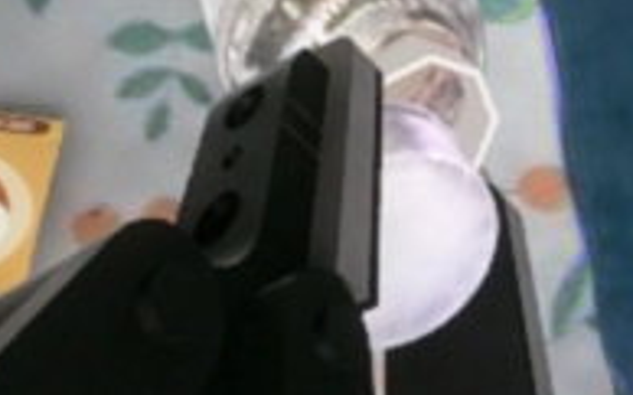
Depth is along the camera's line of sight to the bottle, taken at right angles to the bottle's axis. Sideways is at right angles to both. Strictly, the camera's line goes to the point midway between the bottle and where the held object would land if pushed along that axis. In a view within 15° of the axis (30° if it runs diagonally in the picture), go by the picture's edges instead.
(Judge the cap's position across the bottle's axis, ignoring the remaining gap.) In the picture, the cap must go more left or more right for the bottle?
More right
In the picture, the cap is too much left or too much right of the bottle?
Too much left
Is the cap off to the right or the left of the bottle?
It's off to the left.
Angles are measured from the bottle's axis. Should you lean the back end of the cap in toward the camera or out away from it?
toward
